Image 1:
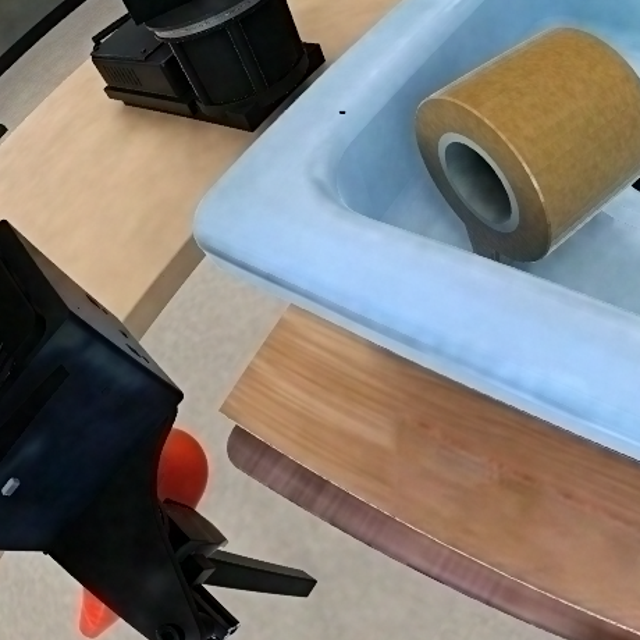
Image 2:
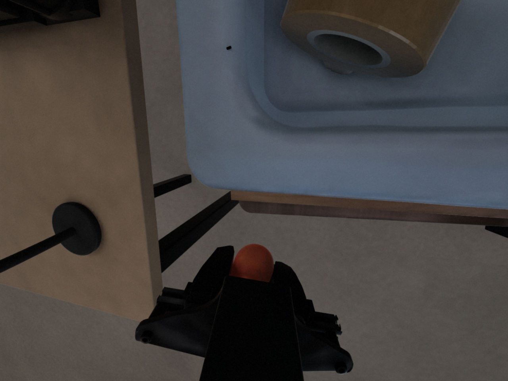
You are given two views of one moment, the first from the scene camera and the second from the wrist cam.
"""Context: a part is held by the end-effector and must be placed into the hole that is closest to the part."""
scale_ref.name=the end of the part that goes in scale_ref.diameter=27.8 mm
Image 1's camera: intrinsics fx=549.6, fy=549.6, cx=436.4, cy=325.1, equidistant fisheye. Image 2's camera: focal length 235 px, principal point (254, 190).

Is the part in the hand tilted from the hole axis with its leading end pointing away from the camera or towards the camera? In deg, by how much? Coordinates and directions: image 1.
Towards, 21 degrees
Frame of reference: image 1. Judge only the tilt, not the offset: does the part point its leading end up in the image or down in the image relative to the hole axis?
Up
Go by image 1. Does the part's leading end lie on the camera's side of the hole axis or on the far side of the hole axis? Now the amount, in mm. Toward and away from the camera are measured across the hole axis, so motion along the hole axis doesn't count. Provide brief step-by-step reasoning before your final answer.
Image 1: leading end at (182, 440), hole at (477, 183)
Image 2: leading end at (256, 254), hole at (346, 50)
Let g be the gap along the axis, d the offset away from image 1's camera, and s the offset downward in image 1
s ≈ 5.8 mm
In image 1 it looks 107.0 mm out along the axis: 0.91 g + 0.42 d - 0.01 s = 107.0
In image 2 it looks -1.5 mm across the axis (right is positive): -0.57 d + 0.82 s = -1.5
Solving: g = 112.6 mm, d = 11.0 mm
=> Far side, 11.0 mm
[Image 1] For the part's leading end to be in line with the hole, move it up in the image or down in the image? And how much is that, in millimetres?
Up, 5.8 mm
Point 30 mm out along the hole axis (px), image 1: (397, 242)
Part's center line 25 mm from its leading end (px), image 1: (152, 496)
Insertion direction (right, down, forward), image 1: [0.76, -0.62, 0.22]
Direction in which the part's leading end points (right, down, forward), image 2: [0.14, -0.69, -0.71]
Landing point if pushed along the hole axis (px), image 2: (340, 57)
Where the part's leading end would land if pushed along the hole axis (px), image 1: (476, 207)
